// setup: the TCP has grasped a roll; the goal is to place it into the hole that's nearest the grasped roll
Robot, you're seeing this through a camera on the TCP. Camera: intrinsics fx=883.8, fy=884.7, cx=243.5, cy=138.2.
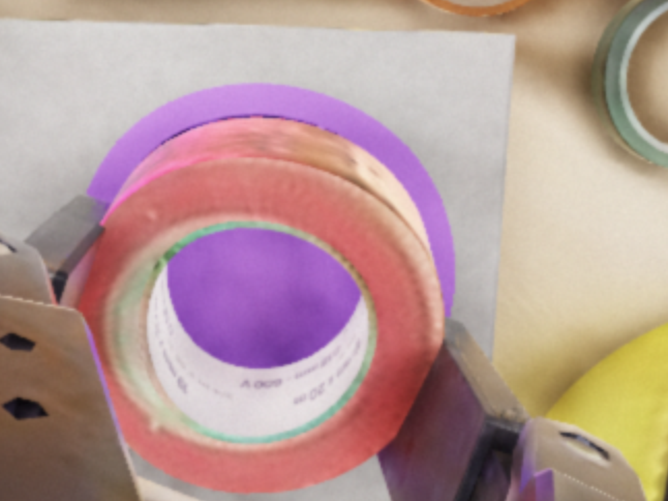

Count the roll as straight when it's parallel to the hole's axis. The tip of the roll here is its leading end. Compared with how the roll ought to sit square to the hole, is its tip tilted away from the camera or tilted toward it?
Toward it
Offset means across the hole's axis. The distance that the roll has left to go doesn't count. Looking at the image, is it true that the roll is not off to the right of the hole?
No
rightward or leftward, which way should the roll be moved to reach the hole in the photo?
leftward
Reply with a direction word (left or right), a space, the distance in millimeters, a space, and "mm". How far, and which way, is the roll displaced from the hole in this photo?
right 0.7 mm
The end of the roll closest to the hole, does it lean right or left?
It leans right.
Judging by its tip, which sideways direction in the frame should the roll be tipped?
Left
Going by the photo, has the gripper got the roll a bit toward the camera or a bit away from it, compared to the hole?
A bit toward the camera, 4.2 mm.
